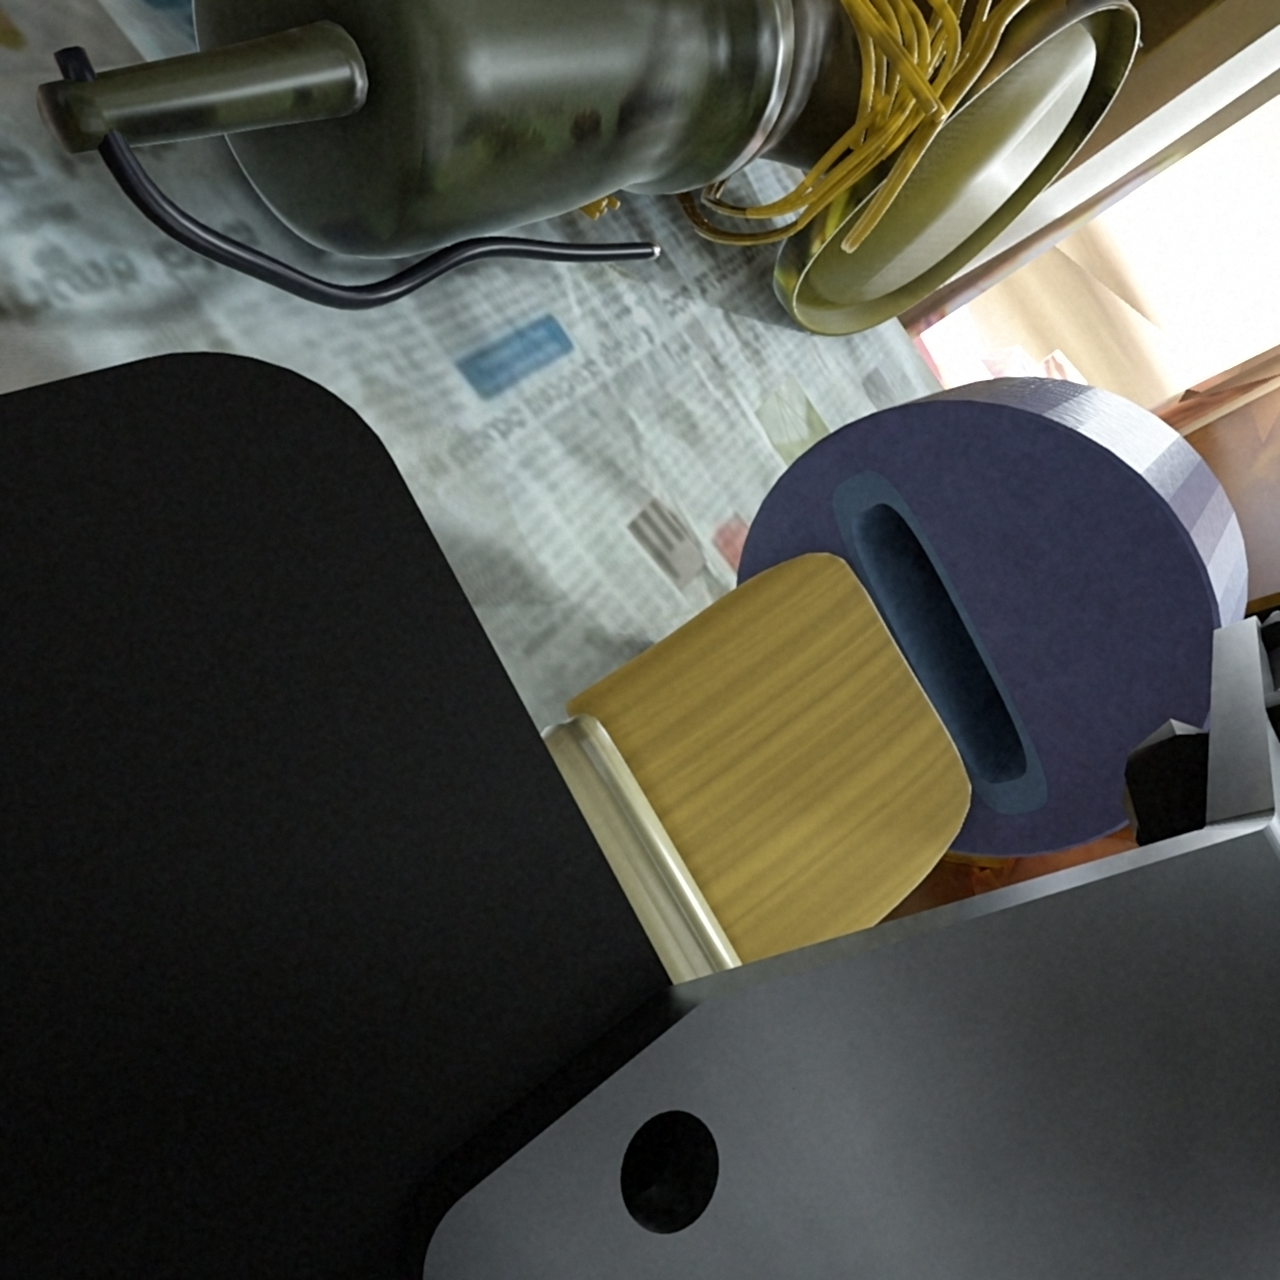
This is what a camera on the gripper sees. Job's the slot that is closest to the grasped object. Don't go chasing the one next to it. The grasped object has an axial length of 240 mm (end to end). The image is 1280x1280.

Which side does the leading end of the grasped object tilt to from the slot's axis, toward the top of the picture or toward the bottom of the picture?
up

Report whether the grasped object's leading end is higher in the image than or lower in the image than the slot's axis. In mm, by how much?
0.0 mm

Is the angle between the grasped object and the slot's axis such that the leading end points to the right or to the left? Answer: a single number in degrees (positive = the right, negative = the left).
+15

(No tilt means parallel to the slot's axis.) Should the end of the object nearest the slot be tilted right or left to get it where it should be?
left

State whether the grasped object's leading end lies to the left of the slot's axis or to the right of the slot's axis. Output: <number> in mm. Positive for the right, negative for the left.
-0.2
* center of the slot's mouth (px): (937, 645)
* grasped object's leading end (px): (909, 670)
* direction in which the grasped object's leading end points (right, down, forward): [0.77, -0.46, 0.43]
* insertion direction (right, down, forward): [0.60, -0.32, 0.73]
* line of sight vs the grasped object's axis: 51°

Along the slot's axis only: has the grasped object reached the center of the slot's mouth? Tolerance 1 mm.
no
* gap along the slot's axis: 14.3 mm
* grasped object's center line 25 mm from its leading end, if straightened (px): (851, 723)
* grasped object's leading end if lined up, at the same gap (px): (910, 670)
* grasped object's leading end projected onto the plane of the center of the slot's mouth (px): (936, 645)
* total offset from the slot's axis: 0.2 mm
